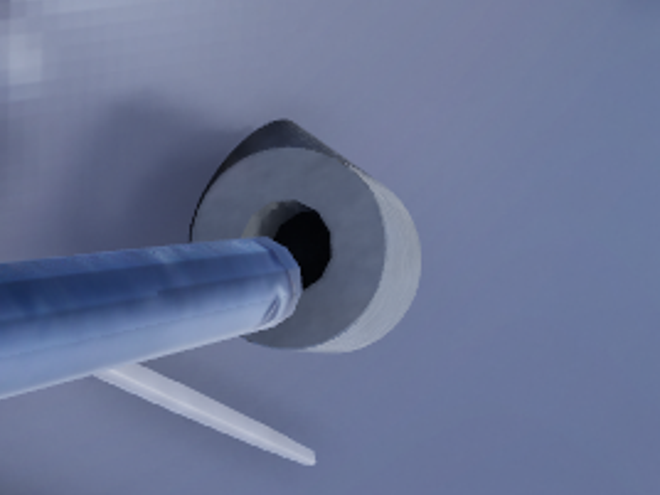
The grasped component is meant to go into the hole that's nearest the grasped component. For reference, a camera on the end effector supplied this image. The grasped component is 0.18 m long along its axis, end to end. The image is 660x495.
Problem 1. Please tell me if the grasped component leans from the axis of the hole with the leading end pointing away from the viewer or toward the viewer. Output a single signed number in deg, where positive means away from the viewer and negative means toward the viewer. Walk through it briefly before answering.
Leading end at [258, 282]
50 mm back along its center line: [129, 305]
If it were straight, that would be at [144, 258]
The difference has a component of 4.8 px away from the viewer
At about 7.47 px/mm, that's 4.8 / 7.47 = 0.6 mm
Its tail end leans asin(0.6 / 50) = 1° that way, so its leading end points toward the viewer
=> -1

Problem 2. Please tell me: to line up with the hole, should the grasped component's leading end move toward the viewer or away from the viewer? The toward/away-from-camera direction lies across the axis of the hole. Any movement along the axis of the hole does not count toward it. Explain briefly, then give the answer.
Leading end at [258, 282], hole at [285, 246]
Gap along the axis ≈ 21.8 mm
Pushed straight in, it lands at [295, 289]
Its miss has a component of 19.4 px toward the viewer
Scale that way ≈ 5.85 px/mm
Offset = 19.4 / 5.85 = 3.3 mm
=> away

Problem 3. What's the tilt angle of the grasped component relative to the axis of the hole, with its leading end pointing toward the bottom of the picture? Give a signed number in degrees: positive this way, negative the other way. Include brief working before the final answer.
Leading end at [258, 282]
50 mm back along its center line: [129, 305]
If it were straight, that would be at [144, 258]
The difference has a component of 49.2 px toward the bottom of the picture
At about 8.02 px/mm, that's 49.2 / 8.02 = 6.1 mm
Its tail end leans asin(6.1 / 50) = 7° that way, so its leading end points toward the top of the picture
=> -7

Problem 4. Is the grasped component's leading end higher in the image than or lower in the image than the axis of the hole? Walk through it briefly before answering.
Leading end at [258, 282], hole at [285, 246]
Gap along the axis ≈ 21.8 mm
Pushed straight in, it lands at [295, 289]
Its miss has a component of 39.7 px toward the bottom of the picture
Scale that way ≈ 6.0 px/mm
Offset = 39.7 / 6.0 = 6.6 mm
=> lower
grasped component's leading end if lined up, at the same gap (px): [248, 235]
